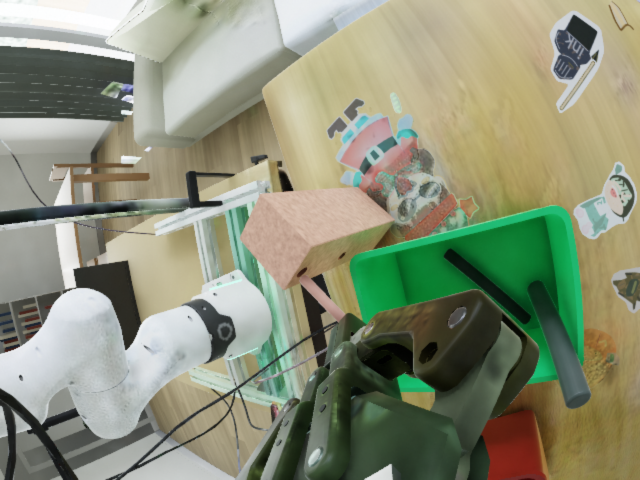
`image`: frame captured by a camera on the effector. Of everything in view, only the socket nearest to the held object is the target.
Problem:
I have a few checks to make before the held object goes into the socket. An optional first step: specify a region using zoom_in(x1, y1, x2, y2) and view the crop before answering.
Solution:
zoom_in(260, 240, 360, 340)
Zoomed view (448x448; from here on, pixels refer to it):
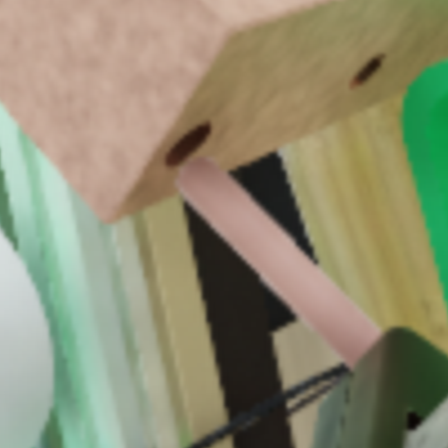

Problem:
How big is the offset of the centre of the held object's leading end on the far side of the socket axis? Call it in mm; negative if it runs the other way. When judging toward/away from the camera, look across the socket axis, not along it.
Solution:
-1.8

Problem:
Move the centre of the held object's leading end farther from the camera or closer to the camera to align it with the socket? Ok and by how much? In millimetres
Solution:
1.8 mm farther

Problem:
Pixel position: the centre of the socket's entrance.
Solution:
[187, 145]

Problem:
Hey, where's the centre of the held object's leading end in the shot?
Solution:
[187, 166]

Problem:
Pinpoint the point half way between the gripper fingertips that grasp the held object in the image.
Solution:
[423, 408]

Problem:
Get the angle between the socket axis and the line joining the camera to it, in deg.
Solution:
72

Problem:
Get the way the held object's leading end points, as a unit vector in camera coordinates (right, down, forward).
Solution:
[-0.68, -0.65, 0.35]

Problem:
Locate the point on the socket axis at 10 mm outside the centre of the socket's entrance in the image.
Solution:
[238, 199]

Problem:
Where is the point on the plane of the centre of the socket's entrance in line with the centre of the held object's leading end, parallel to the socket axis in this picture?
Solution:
[174, 152]

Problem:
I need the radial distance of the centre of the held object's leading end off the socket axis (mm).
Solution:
2.6
